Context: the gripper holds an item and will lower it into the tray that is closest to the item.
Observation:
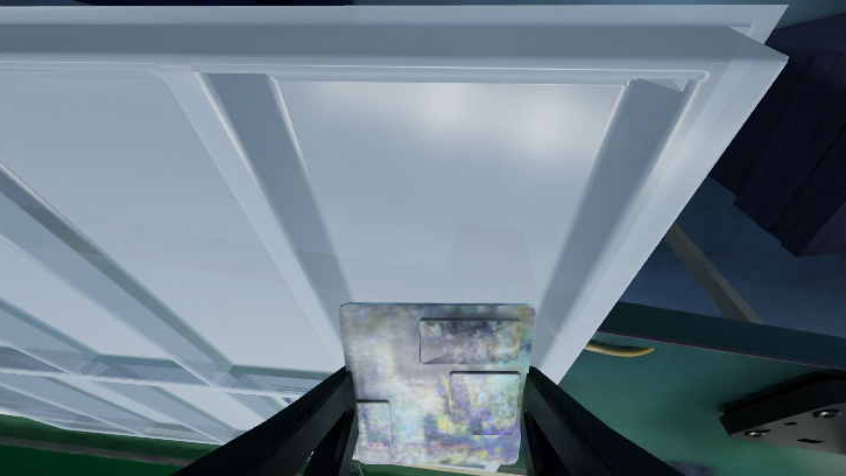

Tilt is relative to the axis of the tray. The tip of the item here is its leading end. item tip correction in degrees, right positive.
3
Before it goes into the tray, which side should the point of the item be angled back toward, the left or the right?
It should be angled back toward the right.
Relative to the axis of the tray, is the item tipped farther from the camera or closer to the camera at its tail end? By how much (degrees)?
closer, 25 degrees
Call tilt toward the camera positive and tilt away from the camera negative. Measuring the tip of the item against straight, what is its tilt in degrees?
-25°
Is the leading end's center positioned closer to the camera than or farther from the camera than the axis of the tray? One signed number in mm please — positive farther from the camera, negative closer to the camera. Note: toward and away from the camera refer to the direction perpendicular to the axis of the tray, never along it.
0.4
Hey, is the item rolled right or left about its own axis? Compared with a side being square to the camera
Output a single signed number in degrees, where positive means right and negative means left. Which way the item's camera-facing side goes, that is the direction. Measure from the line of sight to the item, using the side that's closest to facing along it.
-1
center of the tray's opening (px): (440, 332)
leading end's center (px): (437, 391)
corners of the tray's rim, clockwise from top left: (196, 70), (703, 76), (516, 413), (369, 401)
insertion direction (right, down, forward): [0.08, -0.68, 0.73]
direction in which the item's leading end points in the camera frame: [0.00, -0.32, 0.95]
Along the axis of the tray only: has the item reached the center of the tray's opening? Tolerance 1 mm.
no
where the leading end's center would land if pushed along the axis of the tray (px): (442, 333)
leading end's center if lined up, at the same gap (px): (434, 390)
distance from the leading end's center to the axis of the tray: 1.0 mm
